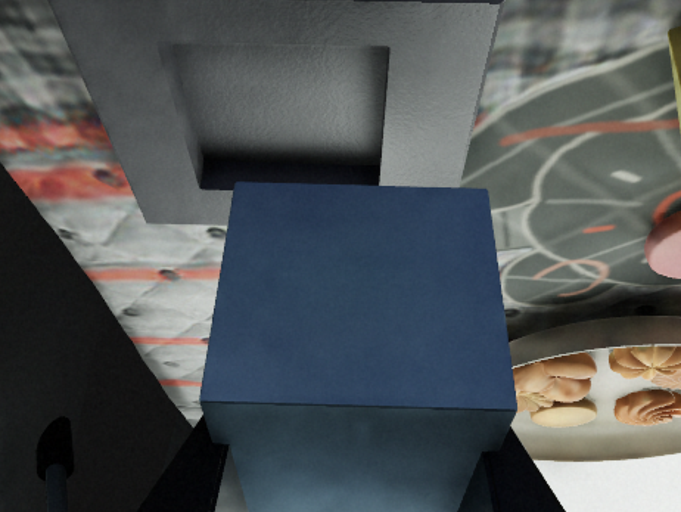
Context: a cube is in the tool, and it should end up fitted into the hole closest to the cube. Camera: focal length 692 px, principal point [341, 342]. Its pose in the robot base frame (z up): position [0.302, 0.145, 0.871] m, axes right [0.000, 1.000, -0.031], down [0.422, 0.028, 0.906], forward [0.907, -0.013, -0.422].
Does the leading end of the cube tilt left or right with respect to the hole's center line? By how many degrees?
0 deg

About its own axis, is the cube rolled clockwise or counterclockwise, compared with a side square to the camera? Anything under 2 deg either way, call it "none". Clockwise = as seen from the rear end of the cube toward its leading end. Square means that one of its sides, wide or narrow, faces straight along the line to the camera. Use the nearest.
none

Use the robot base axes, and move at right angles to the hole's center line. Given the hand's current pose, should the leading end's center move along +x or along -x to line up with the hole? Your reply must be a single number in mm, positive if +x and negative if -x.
-2

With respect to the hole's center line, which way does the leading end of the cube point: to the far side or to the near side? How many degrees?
Far side, 10 deg

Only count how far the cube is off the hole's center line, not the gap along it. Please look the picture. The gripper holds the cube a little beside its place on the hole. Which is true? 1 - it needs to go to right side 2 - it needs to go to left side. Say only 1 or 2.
2

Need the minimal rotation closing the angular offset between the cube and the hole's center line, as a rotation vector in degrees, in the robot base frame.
[0, 10, 0]

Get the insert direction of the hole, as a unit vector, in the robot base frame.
[0.00, 0.00, -1.00]
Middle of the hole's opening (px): [281, 127]
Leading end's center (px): [357, 269]
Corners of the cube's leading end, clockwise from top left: [234, 180], [488, 187], [451, 336], [256, 331]
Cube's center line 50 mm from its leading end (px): [354, 435]
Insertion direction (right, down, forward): [0.03, -0.91, 0.42]
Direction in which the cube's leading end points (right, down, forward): [0.03, -0.82, 0.57]
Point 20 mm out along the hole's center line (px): [277, 182]
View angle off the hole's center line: 48 deg
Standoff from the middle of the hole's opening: 47 mm
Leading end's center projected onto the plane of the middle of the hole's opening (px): [360, 133]
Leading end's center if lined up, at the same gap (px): [270, 263]
